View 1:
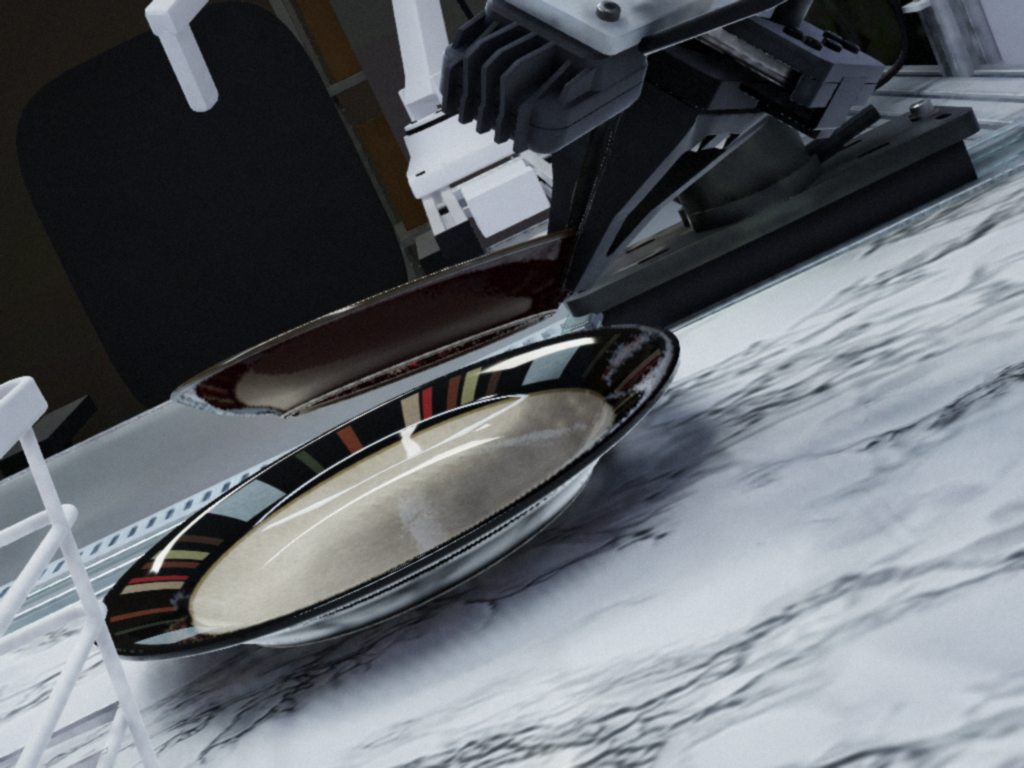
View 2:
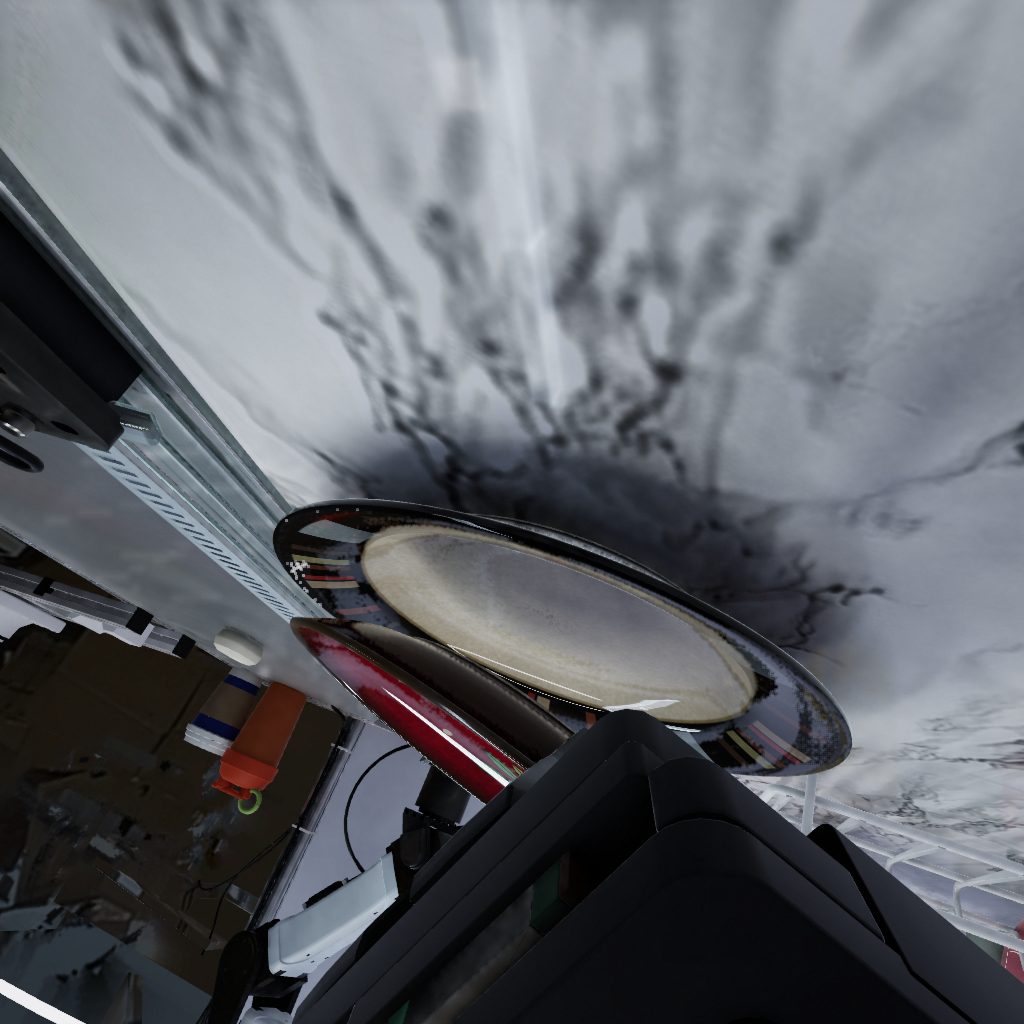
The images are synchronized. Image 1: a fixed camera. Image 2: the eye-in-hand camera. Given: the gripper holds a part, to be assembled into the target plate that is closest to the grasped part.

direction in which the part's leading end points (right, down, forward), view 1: [0.36, 0.93, -0.01]
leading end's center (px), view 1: (421, 366)
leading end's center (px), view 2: (521, 730)
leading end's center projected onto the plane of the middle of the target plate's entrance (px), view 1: (458, 442)
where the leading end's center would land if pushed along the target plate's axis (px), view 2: (549, 649)
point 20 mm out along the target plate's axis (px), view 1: (358, 420)
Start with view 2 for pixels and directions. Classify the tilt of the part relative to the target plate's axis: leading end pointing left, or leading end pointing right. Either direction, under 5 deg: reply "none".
right
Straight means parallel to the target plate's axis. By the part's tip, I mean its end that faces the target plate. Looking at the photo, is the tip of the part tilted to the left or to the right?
To the right.
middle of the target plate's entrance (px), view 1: (383, 470)
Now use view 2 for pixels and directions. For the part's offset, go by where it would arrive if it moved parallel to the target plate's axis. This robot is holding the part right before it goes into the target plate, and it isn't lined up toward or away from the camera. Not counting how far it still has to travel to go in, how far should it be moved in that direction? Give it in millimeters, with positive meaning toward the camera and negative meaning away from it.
-30 mm
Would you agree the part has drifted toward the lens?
Yes
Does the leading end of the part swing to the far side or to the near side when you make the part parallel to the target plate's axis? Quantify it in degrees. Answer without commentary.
1 deg to the near side
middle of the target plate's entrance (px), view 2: (534, 666)
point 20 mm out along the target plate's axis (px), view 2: (517, 715)
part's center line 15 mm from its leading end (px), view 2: (495, 769)
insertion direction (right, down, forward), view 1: [0.42, 0.88, 0.22]
